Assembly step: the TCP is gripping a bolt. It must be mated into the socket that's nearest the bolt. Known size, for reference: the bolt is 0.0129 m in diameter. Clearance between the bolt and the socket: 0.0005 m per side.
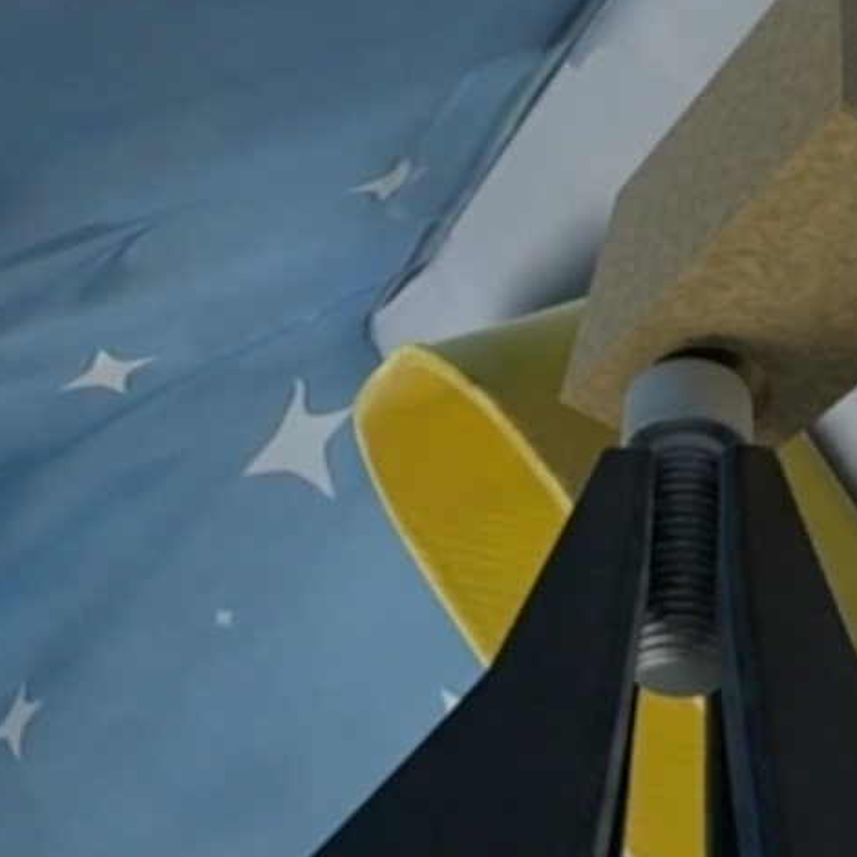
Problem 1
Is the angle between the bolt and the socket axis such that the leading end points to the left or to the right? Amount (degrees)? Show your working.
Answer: Leading end at [688, 397]
30 mm back along its center line: [680, 652]
If it were straight, that would be at [647, 650]
The difference has a component of 32.7 px to the right
At about 11.88 px/mm, that's 32.7 / 11.88 = 2.8 mm
Its back end leans asin(2.8 / 30) = 5° that way, so its leading end points to the left
Answer: Left, 5°
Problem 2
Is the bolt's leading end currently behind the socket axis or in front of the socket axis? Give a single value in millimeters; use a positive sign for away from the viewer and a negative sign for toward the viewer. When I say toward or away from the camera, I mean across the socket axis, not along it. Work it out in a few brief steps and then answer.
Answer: Leading end at [688, 397], socket at [708, 389]
Gap along the axis ≈ 3.8 mm
Pushed straight in, it lands at [692, 370]
Its miss has a component of 16.7 px toward the viewer
Scale that way ≈ 6.05 px/mm
Offset = 16.7 / 6.05 = 2.8 mm
Answer: -2.8
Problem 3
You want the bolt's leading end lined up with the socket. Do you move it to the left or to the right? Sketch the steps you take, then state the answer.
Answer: Leading end at [688, 397], socket at [708, 389]
Gap along the axis ≈ 3.8 mm
Pushed straight in, it lands at [692, 370]
Its miss has a component of 18.9 px to the left
Scale that way ≈ 9.36 px/mm
Offset = 18.9 / 9.36 = 2.0 mm
Answer: Right
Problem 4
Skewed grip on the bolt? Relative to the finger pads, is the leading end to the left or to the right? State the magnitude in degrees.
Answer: 0°
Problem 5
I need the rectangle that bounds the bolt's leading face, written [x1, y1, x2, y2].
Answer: [626, 355, 751, 435]
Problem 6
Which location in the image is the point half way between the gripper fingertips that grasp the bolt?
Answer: [685, 480]
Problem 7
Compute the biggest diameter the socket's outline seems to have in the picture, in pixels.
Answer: 129 px
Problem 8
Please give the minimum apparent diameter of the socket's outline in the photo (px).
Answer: 82 px
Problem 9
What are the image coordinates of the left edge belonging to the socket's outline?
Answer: [644, 380]
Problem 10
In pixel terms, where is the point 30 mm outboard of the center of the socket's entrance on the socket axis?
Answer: [674, 631]
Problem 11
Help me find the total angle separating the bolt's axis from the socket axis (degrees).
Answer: 5°
